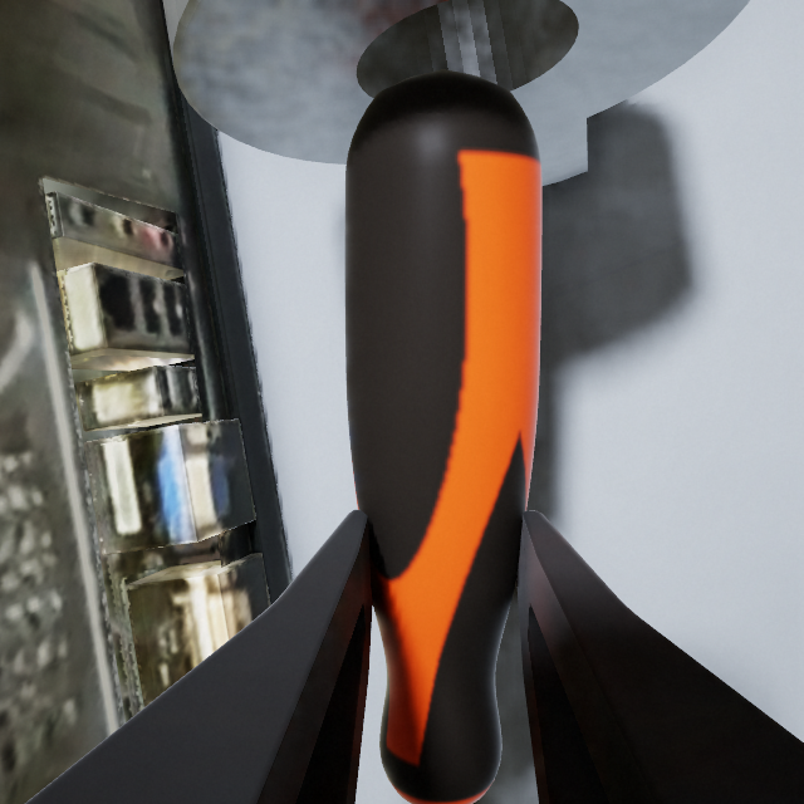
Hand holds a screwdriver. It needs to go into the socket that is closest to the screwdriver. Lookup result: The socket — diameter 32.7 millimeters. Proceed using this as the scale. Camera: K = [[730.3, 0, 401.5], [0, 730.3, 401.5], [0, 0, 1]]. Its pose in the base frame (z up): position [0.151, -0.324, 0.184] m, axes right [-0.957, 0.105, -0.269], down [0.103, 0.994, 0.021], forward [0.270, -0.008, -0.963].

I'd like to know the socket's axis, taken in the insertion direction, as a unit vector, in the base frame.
[0.06, -1.00, 0.00]
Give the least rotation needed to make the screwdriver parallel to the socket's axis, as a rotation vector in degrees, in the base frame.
[8, 1, 12]
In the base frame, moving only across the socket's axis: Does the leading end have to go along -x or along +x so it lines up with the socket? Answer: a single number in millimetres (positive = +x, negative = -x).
-3
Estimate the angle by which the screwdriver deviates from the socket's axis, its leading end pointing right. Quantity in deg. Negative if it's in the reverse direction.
10
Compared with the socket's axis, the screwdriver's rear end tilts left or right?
Left
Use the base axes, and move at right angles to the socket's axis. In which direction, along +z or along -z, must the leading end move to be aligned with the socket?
-z
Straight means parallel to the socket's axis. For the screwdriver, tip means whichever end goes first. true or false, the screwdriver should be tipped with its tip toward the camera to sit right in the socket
false
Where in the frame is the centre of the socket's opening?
(466, 58)
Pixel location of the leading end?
(443, 69)
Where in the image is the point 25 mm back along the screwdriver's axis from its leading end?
(442, 242)
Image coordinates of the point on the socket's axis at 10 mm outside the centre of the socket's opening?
(477, 124)
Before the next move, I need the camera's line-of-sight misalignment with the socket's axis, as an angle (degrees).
65
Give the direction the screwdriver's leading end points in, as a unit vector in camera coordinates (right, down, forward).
[-0.01, -0.99, -0.17]
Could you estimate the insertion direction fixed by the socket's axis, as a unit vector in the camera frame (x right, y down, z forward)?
[-0.16, -0.99, 0.02]
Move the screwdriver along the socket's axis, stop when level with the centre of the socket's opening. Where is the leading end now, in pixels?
(442, 63)
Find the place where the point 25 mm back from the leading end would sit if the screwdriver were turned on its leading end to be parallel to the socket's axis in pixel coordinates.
(471, 235)
